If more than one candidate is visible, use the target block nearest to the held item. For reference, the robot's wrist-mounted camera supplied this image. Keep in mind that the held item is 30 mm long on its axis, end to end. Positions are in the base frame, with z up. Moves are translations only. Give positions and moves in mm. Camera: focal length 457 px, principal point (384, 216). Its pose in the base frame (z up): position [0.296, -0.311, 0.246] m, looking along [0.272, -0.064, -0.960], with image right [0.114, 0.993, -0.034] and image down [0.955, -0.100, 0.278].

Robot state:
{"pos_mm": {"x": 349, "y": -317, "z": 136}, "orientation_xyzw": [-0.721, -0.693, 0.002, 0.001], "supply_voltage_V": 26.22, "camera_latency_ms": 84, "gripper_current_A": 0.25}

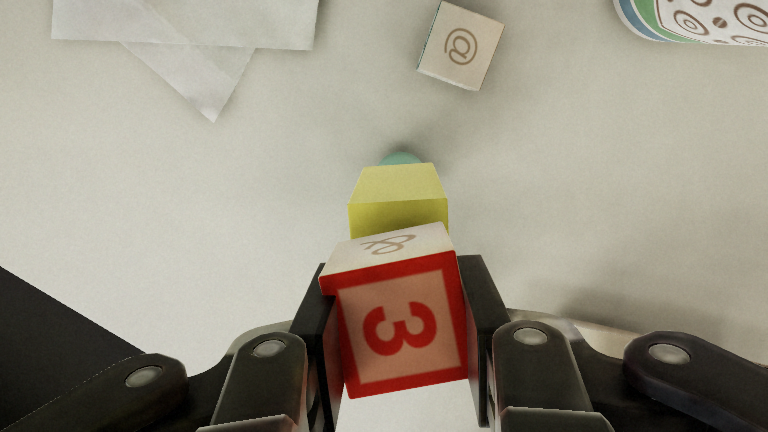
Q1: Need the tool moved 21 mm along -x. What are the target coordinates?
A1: {"x": 328, "y": -317, "z": 136}
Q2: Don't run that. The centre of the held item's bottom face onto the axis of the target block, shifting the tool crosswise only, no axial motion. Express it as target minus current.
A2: {"x": -8, "y": 1, "z": 0}
